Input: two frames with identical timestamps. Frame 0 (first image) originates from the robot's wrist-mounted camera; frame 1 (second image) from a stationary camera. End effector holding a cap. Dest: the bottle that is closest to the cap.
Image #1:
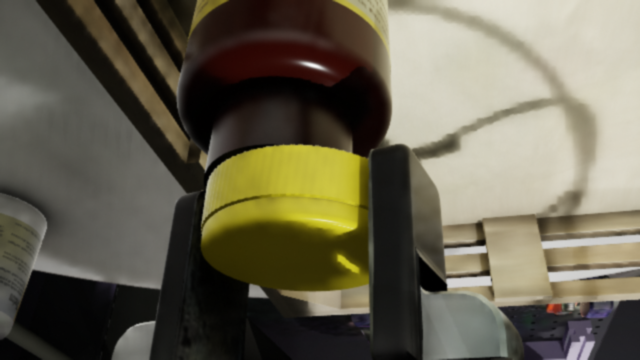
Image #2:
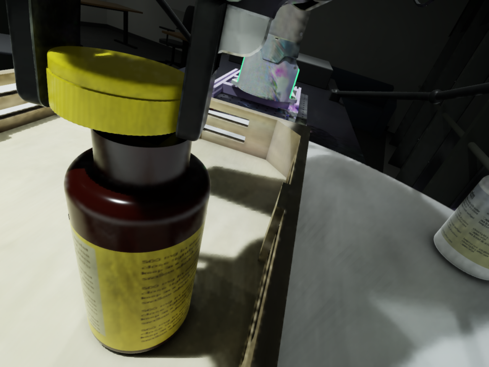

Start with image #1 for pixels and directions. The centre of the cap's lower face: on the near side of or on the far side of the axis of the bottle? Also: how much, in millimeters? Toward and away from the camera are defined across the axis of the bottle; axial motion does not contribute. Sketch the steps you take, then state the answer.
Image #1: leading end at [304, 196], bottle at [278, 189]
Image #2: leading end at [124, 110], bottle at [144, 124]
Let g be the gap along the axis, d the offset away from image #1's camera, and s the offset to the right in image #1
s ≈ 5.6 mm
In image #1 it looks 0.9 mm out along the axis: 0.84 g + 0.54 d - 0.01 s = 0.9
In image #2 it looks -6.2 mm across the axis (right is positive): 0.75 d - 0.66 s = -6.2
Solving: g = 3.3 mm, d = -3.3 mm
So: near side, 3.3 mm
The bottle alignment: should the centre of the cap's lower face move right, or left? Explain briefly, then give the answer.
Leading end at [304, 196], bottle at [278, 189]
Gap along the axis ≈ 3.3 mm
Pushed straight on, it lands at [305, 183]
Its miss has a component of 26.2 px right
Scale that way ≈ 4.67 px/mm
Offset = 26.2 / 4.67 = 5.6 mm
So: left
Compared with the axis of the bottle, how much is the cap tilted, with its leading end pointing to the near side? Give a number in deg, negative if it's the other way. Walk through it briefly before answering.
Leading end at [304, 196]
10 mm back along its center line: [301, 240]
If it were straight, that would be at [301, 238]
The difference has a component of 1.9 px to the far side
At about 2.35 px/mm, that's 1.9 / 2.35 = 0.8 mm
Its tail end leans asin(0.8 / 10) = 5° that way, so its leading end points to the near side
So: 5
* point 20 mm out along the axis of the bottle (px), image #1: [270, 274]
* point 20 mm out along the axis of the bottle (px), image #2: [145, 61]
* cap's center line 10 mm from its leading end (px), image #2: [126, 79]
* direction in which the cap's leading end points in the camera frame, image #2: [-0.25, 0.84, 0.48]
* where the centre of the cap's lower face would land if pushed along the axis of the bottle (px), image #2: [125, 120]
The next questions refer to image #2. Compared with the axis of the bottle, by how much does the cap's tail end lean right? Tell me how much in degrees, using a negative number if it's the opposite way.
3
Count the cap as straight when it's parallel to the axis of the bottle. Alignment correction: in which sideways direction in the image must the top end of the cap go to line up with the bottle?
Left
